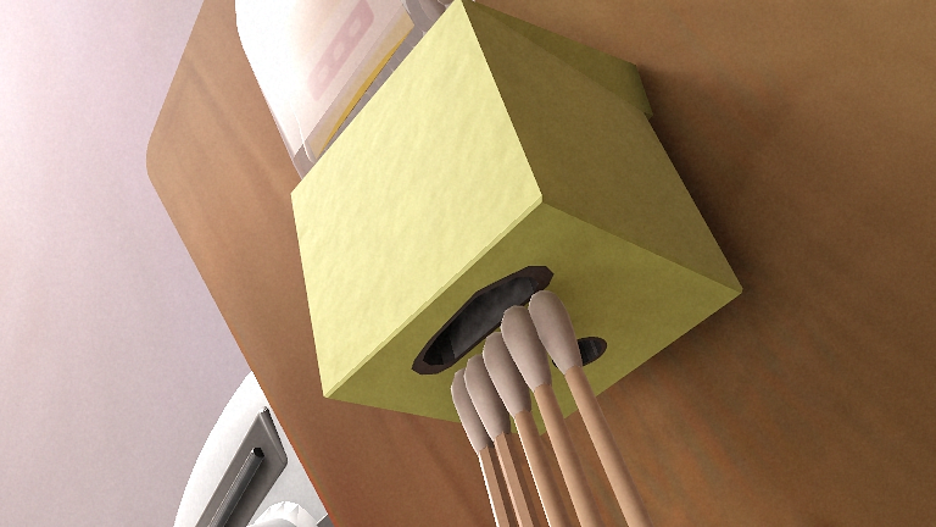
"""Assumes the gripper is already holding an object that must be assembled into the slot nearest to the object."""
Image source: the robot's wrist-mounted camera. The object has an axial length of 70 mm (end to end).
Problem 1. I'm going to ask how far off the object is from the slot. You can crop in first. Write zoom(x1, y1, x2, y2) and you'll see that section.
zoom(270, 107, 690, 527)
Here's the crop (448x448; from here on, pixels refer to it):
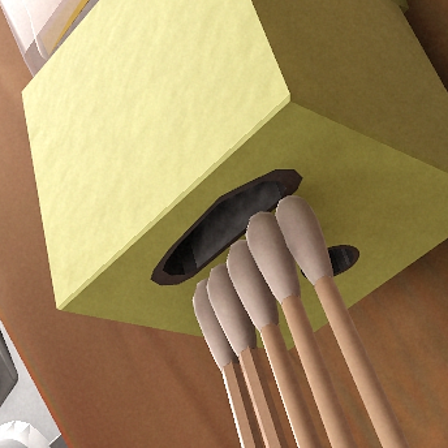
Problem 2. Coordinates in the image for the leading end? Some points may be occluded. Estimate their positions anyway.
(241, 240)
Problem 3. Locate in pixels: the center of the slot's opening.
(217, 229)
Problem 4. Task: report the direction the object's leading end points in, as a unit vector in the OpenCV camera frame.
[-0.21, -0.62, 0.75]
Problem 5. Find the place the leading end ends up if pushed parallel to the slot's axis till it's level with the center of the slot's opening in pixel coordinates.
(235, 222)
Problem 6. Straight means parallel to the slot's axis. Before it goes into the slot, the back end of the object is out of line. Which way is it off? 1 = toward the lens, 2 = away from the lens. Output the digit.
1
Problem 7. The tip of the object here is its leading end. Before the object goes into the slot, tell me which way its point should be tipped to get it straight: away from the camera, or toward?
Toward
